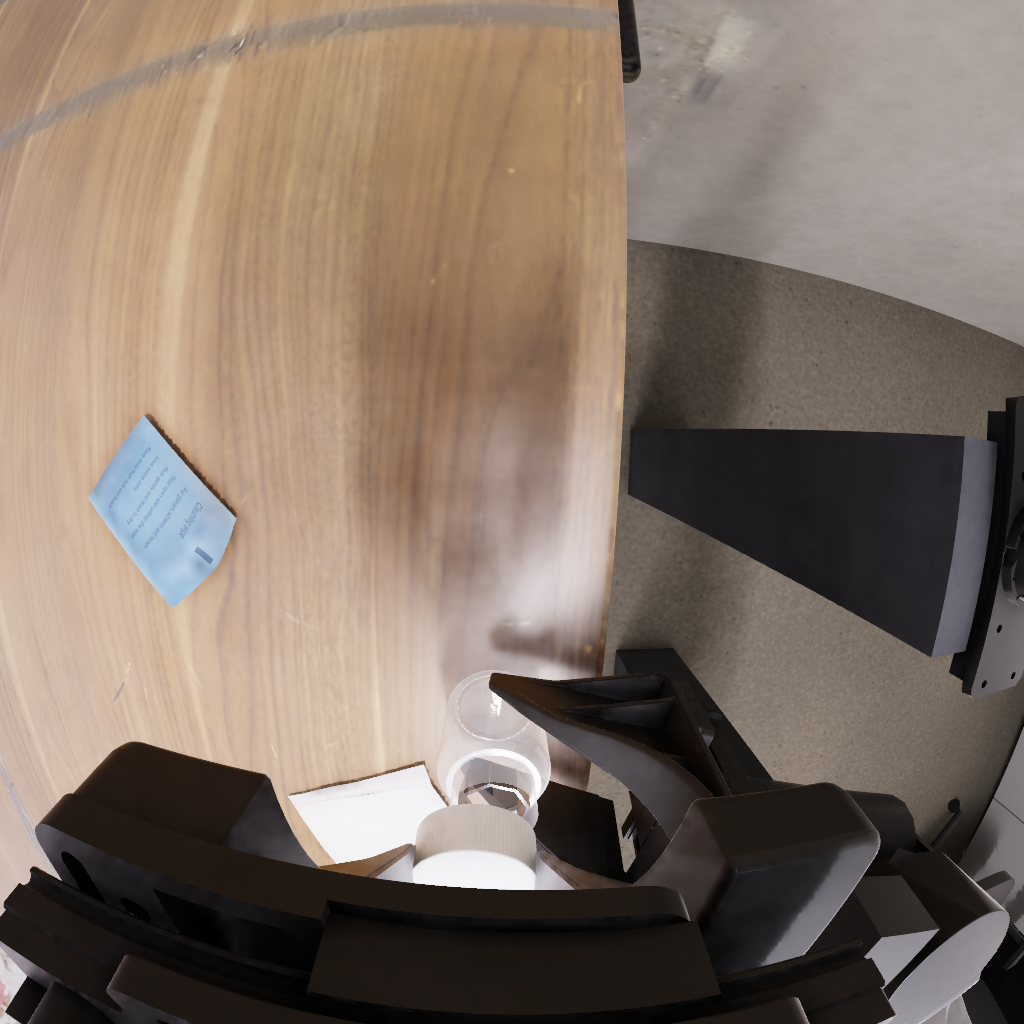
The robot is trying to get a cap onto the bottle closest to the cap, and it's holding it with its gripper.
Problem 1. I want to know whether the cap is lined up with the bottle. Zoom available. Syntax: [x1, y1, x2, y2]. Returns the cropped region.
[330, 700, 580, 950]
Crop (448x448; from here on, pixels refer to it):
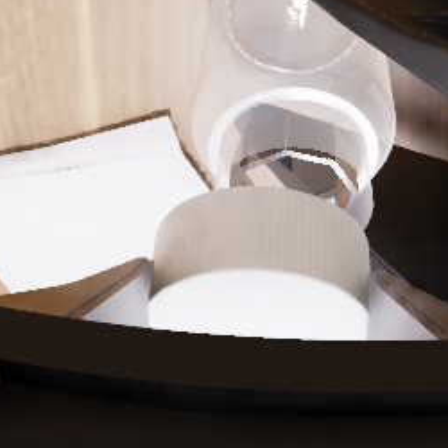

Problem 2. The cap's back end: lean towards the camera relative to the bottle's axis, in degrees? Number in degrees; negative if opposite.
-8

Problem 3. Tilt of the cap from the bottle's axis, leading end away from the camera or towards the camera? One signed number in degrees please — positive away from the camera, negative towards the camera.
-8

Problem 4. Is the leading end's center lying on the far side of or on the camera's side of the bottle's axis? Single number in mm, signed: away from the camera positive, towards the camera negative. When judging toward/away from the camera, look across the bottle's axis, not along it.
-9

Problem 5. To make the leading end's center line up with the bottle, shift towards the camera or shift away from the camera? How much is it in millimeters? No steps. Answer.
away, 9 mm

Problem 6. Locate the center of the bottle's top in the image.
[292, 198]

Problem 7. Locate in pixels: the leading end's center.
[261, 250]

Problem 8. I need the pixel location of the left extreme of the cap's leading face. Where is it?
[155, 243]

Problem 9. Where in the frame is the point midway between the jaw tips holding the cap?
[253, 285]

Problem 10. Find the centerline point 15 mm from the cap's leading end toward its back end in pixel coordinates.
[258, 319]

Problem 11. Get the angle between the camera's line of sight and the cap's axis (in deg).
53 degrees

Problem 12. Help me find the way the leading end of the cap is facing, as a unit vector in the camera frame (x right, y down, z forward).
[-0.01, -0.29, 0.96]

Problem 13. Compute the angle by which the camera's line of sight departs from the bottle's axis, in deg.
41 degrees

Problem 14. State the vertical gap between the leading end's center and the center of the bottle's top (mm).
25 mm

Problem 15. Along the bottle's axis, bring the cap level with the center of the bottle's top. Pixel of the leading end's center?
[266, 164]

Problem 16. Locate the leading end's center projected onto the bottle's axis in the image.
[291, 285]
